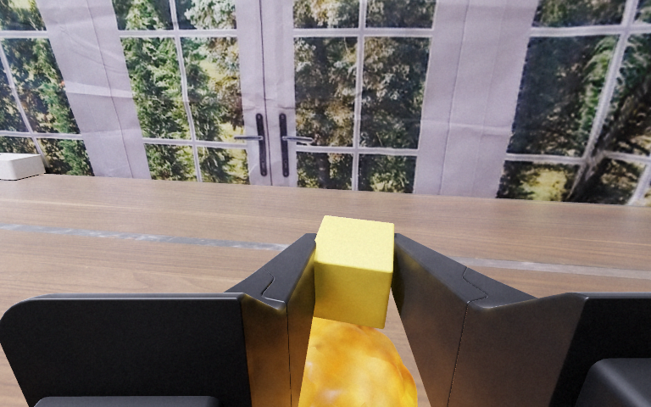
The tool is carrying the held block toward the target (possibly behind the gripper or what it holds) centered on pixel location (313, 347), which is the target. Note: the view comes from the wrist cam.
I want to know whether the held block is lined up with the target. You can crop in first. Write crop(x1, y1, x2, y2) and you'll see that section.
crop(220, 160, 450, 390)
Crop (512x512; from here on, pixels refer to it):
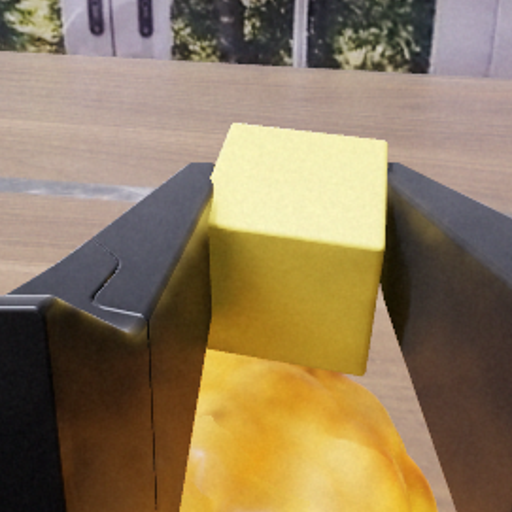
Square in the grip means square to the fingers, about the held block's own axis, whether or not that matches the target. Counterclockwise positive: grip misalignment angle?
-12°
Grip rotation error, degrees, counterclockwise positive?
-12°
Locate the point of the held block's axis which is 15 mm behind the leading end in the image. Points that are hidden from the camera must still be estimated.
(295, 228)
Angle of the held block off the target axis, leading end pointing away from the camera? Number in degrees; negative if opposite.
11
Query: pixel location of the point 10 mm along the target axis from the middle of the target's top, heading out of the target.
(206, 362)
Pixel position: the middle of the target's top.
(206, 418)
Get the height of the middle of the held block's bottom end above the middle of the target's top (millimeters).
11.3
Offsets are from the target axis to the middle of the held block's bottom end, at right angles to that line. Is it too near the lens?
No
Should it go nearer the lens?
Yes
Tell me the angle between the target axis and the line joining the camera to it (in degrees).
46
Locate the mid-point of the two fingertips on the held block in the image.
(281, 194)
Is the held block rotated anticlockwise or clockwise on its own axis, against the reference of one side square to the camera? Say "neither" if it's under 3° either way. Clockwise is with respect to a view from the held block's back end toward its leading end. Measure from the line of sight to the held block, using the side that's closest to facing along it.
clockwise
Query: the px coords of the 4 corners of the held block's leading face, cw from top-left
(231, 238), (371, 259), (365, 379), (196, 349)
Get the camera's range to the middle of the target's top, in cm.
11.3 cm
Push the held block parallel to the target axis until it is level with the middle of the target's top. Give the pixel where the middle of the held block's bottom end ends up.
(288, 358)
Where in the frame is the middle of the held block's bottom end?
(290, 300)
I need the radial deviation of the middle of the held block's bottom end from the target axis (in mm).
18.2
